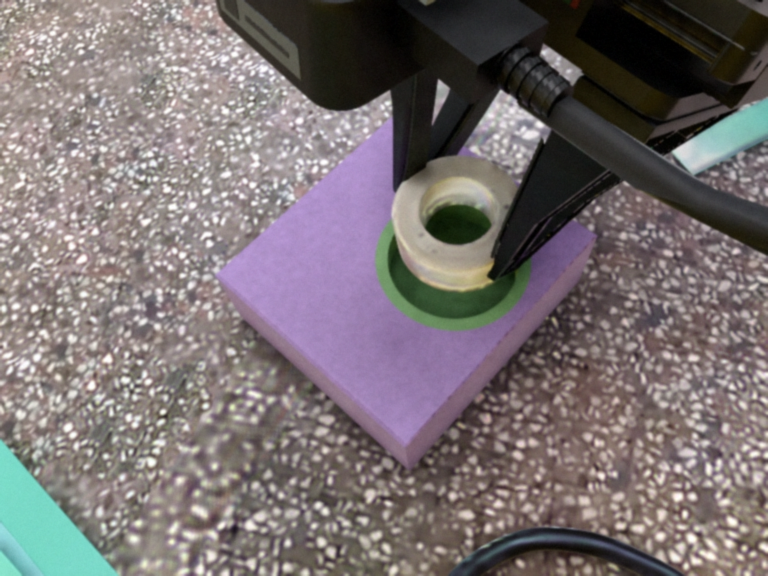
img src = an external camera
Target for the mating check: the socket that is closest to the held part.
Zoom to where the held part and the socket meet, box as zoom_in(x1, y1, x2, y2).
zoom_in(330, 130, 580, 380)
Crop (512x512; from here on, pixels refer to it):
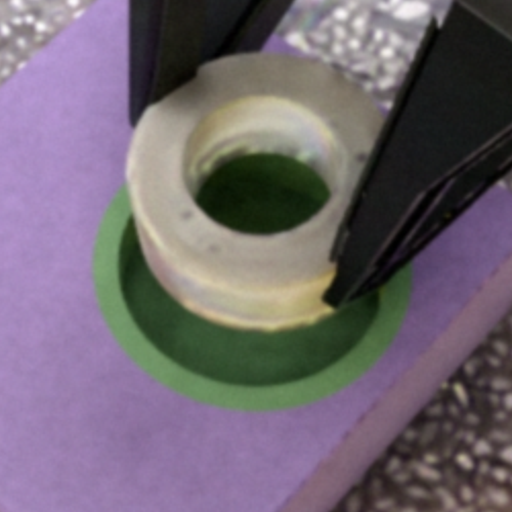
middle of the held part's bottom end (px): [263, 217]
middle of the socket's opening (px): [251, 262]
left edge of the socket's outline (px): [116, 257]
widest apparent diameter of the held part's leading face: 252 px
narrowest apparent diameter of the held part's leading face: 224 px
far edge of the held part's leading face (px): [268, 108]
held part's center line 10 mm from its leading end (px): [262, 188]
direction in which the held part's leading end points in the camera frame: [0.12, 0.40, 0.91]
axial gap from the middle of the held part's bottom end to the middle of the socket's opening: 3.1 mm
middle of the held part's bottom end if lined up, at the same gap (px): [251, 253]
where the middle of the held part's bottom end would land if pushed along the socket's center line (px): [263, 226]
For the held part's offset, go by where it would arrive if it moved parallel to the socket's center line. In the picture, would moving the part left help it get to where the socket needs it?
Yes
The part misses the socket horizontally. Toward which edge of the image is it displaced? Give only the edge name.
right
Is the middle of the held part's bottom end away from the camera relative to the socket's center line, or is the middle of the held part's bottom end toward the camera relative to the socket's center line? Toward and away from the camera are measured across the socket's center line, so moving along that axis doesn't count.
away
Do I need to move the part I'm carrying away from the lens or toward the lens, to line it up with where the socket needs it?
I need to move it toward the lens.
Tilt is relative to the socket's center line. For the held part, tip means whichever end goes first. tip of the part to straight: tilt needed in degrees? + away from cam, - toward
-3°
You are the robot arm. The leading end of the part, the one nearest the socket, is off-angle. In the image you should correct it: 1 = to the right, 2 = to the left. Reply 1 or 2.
2
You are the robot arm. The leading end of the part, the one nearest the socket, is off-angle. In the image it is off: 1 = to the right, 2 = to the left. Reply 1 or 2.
1
